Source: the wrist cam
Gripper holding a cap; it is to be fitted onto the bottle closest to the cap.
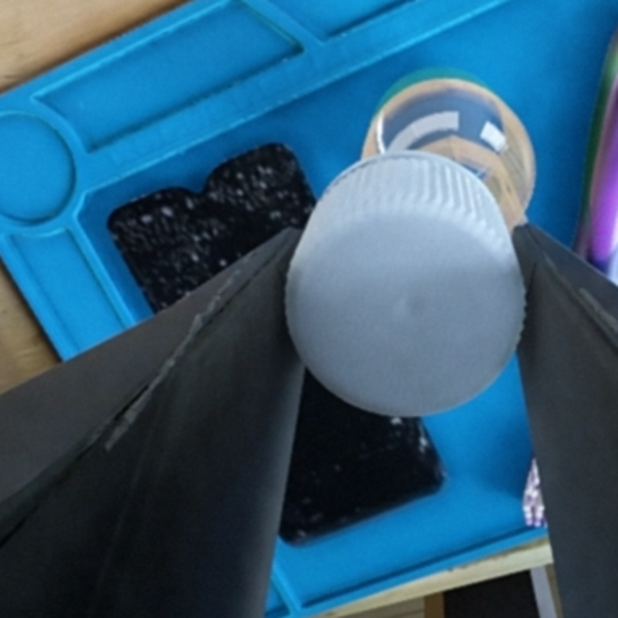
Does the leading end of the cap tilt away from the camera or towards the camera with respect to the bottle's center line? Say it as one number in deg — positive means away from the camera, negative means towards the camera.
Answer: -1

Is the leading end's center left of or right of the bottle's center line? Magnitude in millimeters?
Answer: Left, 9.5 mm

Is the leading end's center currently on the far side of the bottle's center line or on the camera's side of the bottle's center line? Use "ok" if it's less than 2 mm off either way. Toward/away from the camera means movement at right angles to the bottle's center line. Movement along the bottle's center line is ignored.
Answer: Camera's side

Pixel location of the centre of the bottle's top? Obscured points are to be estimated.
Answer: (458, 221)

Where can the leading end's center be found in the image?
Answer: (406, 245)

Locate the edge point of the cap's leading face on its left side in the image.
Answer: (310, 254)

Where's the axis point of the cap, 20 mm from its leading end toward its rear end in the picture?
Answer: (403, 303)

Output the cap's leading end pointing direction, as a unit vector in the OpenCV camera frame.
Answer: [0.06, -0.24, 0.97]

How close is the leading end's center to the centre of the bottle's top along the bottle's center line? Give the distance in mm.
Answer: 22.9 mm

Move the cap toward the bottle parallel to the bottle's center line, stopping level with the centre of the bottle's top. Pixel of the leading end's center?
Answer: (407, 203)

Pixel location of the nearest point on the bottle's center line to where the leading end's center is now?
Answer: (468, 266)
